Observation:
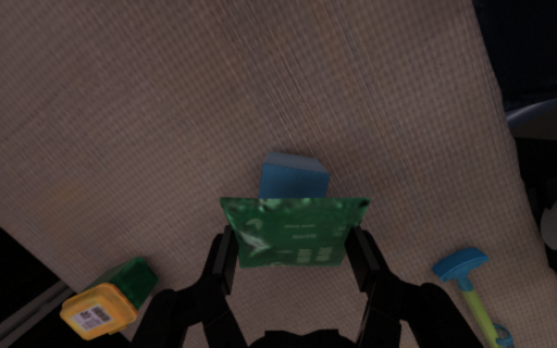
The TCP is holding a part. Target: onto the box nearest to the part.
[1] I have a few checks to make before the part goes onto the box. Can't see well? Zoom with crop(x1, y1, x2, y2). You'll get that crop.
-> crop(180, 100, 410, 330)
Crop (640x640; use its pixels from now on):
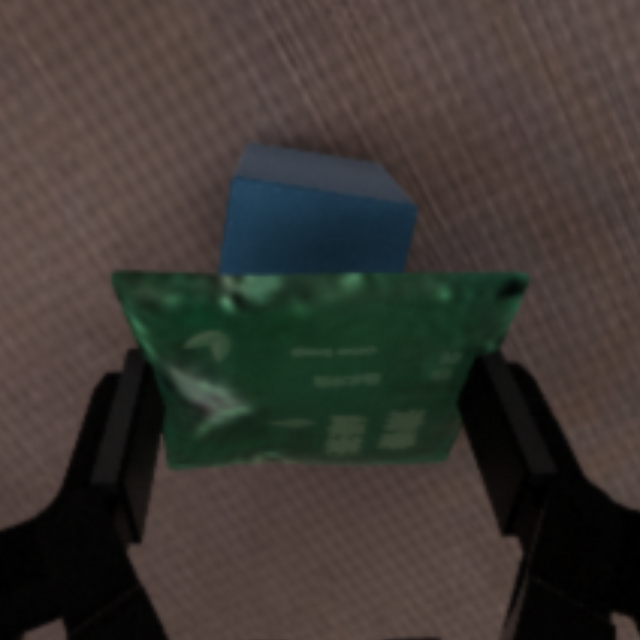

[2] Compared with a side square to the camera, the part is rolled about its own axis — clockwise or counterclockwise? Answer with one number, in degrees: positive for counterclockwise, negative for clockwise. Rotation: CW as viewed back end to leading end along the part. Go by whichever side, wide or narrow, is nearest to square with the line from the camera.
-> -6

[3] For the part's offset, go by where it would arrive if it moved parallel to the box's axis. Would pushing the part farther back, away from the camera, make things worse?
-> No

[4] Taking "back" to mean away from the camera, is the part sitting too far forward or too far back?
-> too far forward

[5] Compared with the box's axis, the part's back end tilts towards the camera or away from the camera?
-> Away

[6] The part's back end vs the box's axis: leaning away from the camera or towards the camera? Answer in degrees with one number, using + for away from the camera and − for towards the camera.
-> 28

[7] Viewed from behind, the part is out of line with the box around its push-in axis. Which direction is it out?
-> Counterclockwise
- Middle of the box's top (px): [306, 294]
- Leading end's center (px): [314, 380]
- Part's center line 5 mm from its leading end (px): [315, 398]
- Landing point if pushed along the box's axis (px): [304, 284]
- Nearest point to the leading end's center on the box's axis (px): [317, 393]
